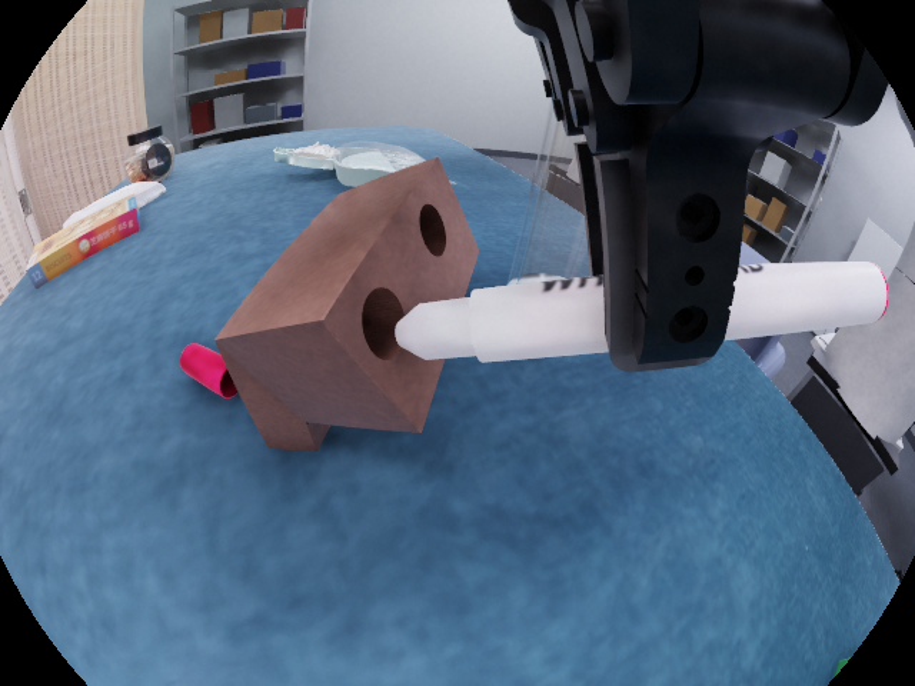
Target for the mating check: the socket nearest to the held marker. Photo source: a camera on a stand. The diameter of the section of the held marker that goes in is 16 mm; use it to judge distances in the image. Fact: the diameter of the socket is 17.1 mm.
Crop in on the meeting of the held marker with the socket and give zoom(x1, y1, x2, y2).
zoom(340, 160, 730, 550)
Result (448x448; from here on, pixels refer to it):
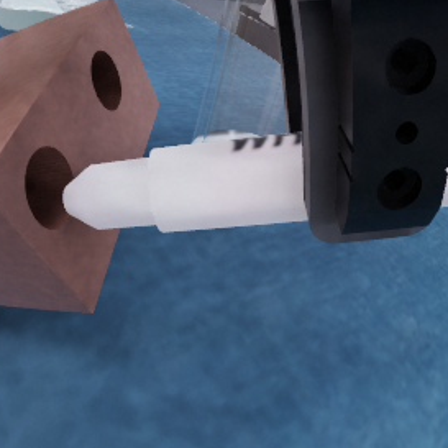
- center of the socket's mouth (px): (52, 188)
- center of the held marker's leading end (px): (69, 200)
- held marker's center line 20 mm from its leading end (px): (163, 189)
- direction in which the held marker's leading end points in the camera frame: [-0.95, 0.09, 0.30]
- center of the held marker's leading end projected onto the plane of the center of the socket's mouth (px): (61, 200)
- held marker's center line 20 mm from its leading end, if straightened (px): (159, 191)

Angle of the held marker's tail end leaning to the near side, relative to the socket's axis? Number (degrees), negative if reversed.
-8

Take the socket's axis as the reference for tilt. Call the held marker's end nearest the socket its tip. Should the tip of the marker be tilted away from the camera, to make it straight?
Yes

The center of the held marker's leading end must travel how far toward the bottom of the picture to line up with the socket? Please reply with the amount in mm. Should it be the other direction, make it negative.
-2.9

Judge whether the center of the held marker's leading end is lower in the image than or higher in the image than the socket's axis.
lower

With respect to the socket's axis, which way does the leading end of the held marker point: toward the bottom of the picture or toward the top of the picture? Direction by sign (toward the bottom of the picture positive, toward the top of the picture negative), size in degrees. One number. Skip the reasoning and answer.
0

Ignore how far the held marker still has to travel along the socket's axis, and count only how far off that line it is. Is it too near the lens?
No
